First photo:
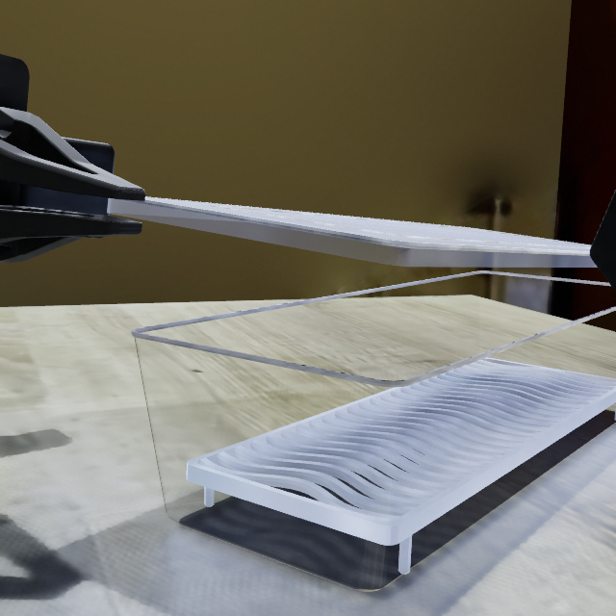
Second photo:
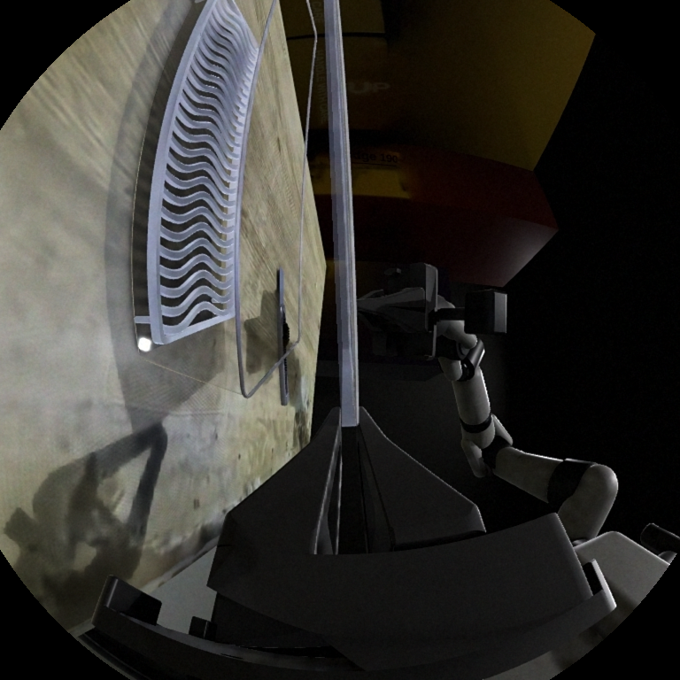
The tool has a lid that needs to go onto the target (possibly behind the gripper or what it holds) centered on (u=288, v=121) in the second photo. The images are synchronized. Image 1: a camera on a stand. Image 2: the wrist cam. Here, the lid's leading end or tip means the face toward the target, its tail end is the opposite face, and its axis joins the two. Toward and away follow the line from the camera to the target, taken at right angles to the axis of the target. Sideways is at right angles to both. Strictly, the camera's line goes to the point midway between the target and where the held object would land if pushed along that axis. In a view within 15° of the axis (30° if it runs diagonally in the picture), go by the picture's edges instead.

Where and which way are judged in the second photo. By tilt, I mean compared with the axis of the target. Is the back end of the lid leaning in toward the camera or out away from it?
away

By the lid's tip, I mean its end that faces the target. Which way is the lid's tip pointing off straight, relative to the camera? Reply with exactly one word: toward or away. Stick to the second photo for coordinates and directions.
toward

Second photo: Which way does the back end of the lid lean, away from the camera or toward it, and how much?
Away from the camera, 6 degrees.

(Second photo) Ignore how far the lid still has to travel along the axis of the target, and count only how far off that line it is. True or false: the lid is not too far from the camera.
True

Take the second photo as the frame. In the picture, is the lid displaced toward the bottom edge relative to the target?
No

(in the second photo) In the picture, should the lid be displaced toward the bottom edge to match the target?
Yes

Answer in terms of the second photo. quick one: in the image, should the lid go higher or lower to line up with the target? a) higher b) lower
b
